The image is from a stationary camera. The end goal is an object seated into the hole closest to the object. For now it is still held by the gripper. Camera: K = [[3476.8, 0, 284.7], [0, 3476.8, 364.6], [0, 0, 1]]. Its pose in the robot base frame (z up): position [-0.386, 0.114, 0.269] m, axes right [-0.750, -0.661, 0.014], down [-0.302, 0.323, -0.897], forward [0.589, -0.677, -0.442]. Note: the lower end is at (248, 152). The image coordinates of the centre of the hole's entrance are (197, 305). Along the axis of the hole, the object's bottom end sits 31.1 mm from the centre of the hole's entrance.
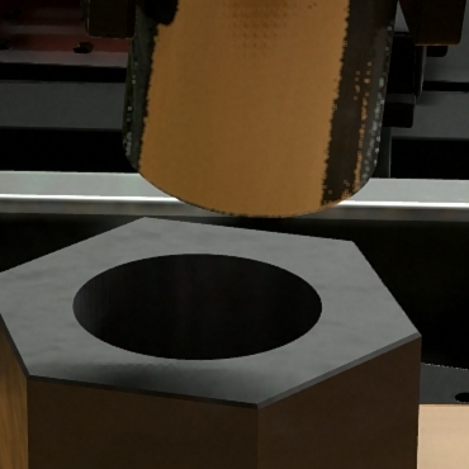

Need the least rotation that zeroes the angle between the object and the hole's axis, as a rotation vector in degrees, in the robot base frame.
[3, 9, 0]

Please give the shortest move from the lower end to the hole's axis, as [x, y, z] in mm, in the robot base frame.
[14.3, -4.5, 0.0]

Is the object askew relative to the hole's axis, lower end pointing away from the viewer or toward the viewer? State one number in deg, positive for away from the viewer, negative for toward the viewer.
9

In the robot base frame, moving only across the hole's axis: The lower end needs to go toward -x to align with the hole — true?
no

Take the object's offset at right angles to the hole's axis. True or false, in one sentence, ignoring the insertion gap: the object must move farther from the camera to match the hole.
True, it must move farther from the camera.

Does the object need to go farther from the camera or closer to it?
Farther from the camera, by 13 mm.

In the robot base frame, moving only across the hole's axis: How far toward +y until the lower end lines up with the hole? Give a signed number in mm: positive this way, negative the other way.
-5

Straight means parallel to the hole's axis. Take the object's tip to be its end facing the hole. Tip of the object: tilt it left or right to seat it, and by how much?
Right by 5°
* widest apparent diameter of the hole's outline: 249 px
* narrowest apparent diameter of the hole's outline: 106 px
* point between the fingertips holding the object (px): (264, 20)
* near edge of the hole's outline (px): (196, 360)
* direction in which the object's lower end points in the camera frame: [-0.10, 0.82, 0.57]
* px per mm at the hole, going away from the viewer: 2.8
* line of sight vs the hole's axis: 65°
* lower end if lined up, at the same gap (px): (198, 118)
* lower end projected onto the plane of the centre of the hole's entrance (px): (246, 342)
